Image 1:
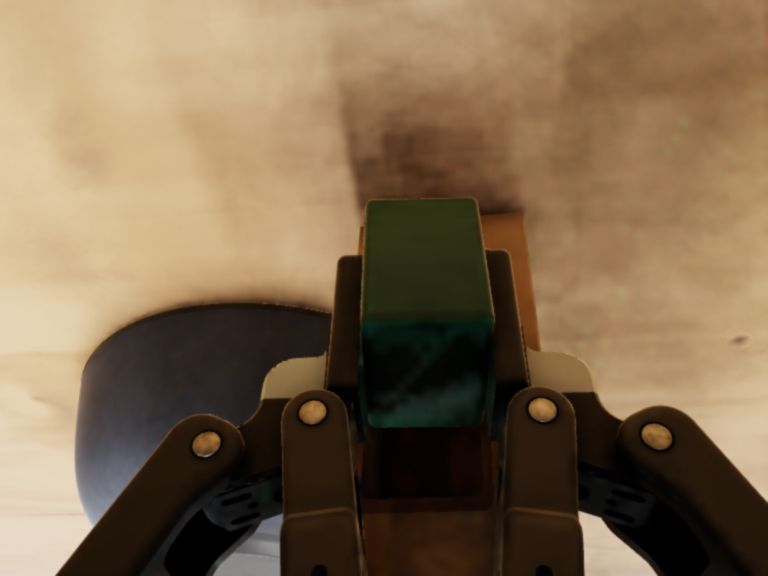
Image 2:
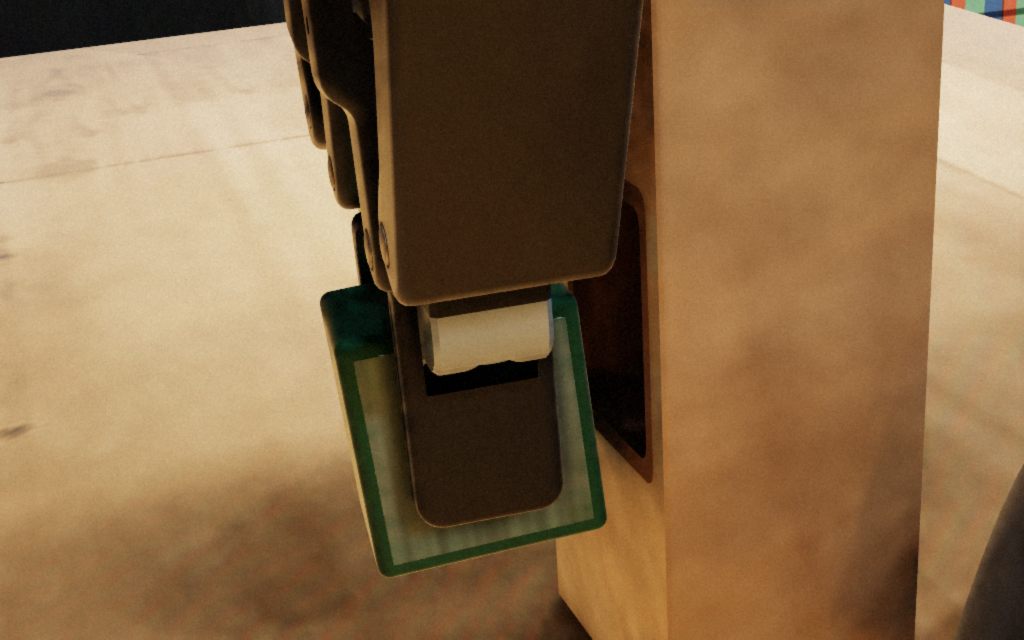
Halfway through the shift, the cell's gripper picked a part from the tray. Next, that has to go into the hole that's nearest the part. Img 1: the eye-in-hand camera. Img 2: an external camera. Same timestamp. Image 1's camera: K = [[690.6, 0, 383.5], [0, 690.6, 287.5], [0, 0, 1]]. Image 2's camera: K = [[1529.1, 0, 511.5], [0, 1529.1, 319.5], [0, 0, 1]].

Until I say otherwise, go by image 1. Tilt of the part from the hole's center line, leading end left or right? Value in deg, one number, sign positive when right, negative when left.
-8

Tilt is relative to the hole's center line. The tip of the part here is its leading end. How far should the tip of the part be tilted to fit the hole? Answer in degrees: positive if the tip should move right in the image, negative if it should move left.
+8°

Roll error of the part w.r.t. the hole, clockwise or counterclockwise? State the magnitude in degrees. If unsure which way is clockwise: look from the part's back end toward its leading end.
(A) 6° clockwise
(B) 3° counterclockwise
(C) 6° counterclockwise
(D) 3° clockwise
B

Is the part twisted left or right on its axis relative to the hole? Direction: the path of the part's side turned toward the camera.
right

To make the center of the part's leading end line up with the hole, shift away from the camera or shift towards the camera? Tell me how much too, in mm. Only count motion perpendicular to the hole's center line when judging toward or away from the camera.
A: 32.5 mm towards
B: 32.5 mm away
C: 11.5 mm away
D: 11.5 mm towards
D

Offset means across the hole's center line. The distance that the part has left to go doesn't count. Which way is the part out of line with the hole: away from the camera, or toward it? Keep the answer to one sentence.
It is out of line away from the camera.

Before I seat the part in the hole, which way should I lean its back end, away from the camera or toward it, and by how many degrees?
Toward the camera, by 3 degrees.

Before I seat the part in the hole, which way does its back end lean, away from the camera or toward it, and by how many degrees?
Away from the camera, by 3 degrees.

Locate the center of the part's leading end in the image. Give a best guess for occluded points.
x=422, y=362

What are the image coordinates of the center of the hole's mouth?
x=421, y=417

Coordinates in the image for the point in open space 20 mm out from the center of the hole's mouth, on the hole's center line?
x=410, y=369

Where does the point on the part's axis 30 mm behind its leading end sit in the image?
x=424, y=272

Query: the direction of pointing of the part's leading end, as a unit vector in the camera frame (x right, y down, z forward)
[0.03, 0.72, 0.70]

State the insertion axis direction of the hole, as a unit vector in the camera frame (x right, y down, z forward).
[0.17, 0.66, 0.73]

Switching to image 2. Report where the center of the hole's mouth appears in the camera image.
x=606, y=309

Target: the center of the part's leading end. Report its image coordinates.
x=574, y=384

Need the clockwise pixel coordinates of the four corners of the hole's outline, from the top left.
x=566, y=161, x=638, y=210, x=646, y=463, x=578, y=393

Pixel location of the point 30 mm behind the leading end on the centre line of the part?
x=386, y=426

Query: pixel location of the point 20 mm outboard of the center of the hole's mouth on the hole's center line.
x=483, y=334

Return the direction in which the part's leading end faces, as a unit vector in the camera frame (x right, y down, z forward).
[0.97, -0.21, 0.14]

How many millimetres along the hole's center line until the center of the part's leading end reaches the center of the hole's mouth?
5.5 mm

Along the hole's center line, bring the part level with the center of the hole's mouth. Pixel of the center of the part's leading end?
x=606, y=377

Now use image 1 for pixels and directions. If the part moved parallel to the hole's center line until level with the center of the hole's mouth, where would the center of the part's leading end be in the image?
x=425, y=375
